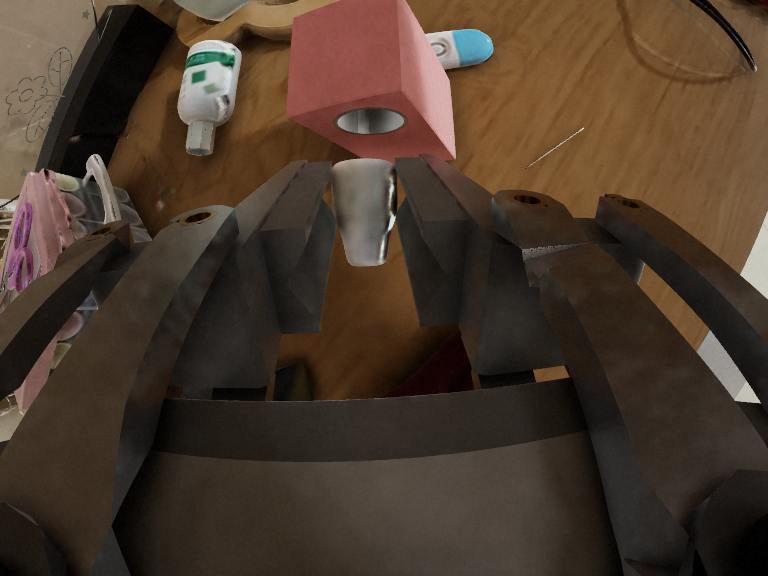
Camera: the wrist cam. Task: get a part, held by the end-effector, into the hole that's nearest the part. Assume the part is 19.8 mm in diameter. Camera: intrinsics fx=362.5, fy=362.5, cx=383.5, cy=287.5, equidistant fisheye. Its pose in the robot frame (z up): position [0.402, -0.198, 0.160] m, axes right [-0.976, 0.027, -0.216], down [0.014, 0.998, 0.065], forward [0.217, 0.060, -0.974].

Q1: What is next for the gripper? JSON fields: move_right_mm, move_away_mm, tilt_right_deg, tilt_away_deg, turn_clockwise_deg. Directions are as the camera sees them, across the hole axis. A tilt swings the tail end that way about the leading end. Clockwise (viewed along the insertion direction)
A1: {"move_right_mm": 2.5, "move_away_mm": 2.3, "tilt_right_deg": 0, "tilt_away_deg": -2, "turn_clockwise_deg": 0}

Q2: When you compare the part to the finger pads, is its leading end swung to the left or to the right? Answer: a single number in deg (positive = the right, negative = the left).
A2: +2

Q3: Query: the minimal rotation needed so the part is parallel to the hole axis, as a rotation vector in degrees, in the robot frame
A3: [2, 0, 1]

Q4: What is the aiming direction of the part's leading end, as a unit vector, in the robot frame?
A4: [-0.01, -1.00, 0.04]

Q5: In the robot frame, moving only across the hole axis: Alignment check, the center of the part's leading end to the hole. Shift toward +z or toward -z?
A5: -z
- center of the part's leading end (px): (363, 165)
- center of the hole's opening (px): (370, 122)
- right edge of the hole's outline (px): (403, 122)
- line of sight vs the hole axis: 67°
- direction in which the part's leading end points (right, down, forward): [-0.02, -0.99, -0.10]
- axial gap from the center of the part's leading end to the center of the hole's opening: 14.9 mm
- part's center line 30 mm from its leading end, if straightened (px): (365, 265)
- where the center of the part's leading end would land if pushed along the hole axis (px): (362, 119)
